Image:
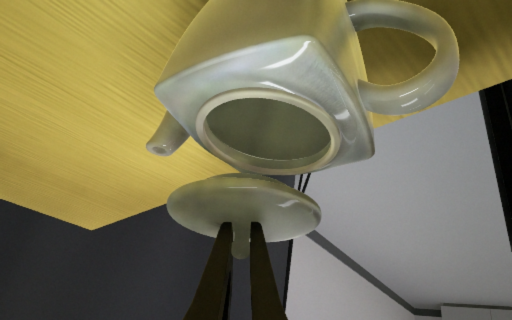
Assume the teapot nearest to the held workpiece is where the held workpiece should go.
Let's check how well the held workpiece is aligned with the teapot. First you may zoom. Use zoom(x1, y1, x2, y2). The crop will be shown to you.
zoom(140, 20, 430, 310)
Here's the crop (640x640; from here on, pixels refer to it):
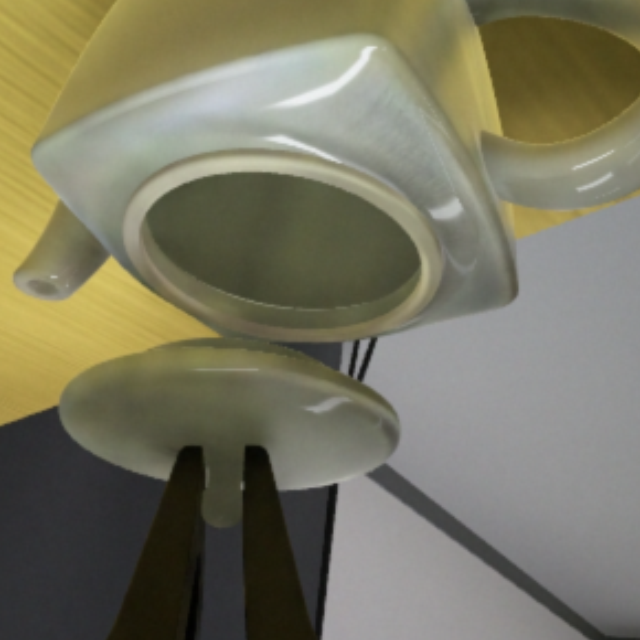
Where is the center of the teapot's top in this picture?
[278, 266]
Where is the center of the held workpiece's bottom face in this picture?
[233, 388]
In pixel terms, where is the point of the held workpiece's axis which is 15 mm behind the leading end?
[226, 471]
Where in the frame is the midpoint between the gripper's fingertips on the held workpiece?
[224, 459]
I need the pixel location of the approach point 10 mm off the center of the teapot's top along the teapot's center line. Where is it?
[268, 324]
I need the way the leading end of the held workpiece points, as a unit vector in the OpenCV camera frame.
[0.07, -0.86, 0.50]
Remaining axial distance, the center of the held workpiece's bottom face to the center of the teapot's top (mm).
9 mm
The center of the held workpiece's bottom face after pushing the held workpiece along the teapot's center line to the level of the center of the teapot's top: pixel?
[242, 342]
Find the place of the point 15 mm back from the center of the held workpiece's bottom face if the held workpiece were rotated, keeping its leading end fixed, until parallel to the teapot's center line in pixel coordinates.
[217, 470]
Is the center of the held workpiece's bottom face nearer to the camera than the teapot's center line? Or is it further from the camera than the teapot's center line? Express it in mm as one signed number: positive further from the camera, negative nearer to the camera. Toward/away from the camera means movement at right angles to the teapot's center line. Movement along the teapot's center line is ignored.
27
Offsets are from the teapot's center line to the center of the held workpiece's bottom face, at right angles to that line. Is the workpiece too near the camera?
No
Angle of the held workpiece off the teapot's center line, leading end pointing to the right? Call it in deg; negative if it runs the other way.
-5
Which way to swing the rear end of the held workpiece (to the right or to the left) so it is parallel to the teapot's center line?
Left
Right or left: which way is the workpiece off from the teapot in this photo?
It's off to the left.
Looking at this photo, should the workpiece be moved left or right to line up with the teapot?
It should be moved right.
